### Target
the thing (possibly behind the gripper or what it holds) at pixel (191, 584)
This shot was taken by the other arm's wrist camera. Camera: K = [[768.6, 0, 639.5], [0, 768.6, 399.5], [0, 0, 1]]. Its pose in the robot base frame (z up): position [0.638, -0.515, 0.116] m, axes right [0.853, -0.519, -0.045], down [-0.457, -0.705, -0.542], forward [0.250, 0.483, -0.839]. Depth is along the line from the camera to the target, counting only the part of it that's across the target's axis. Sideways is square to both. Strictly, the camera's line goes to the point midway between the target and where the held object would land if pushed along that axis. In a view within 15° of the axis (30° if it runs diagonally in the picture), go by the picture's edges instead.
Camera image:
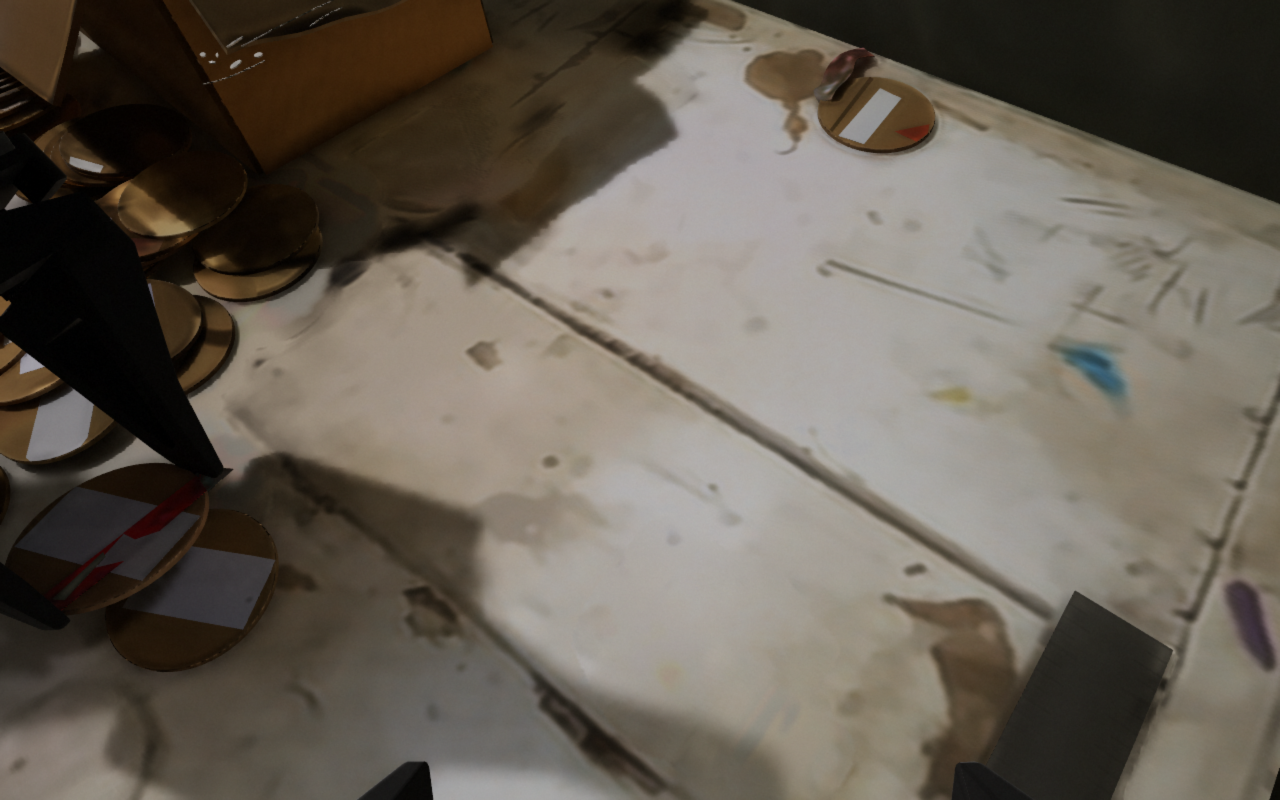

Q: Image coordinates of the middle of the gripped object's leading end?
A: (111, 534)
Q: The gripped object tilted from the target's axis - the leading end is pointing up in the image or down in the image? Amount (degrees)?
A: Down, 12°
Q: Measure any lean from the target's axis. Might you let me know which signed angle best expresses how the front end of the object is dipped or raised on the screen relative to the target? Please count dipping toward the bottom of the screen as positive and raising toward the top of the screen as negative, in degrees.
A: +12°
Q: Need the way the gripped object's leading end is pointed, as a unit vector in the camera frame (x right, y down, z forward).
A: [0.06, 0.73, 0.68]
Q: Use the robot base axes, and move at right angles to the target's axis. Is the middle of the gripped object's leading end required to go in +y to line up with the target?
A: No
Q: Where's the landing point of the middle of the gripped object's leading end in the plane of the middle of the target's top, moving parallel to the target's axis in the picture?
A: (170, 571)
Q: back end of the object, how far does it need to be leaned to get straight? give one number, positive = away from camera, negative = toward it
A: -8°
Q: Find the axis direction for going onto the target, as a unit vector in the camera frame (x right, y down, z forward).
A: [0.04, 0.54, 0.84]
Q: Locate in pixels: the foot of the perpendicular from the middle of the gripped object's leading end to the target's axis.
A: (134, 548)
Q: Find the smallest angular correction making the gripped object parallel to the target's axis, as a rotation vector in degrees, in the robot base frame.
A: [13, -7, 0]
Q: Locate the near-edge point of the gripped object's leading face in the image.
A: (170, 568)
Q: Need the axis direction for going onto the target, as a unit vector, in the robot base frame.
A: [0.00, 0.00, -1.00]
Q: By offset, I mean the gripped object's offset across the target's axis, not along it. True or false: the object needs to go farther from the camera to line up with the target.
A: False
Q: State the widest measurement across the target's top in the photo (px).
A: 192 px
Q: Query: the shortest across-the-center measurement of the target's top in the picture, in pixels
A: 136 px
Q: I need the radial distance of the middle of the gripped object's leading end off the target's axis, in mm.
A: 9.8 mm
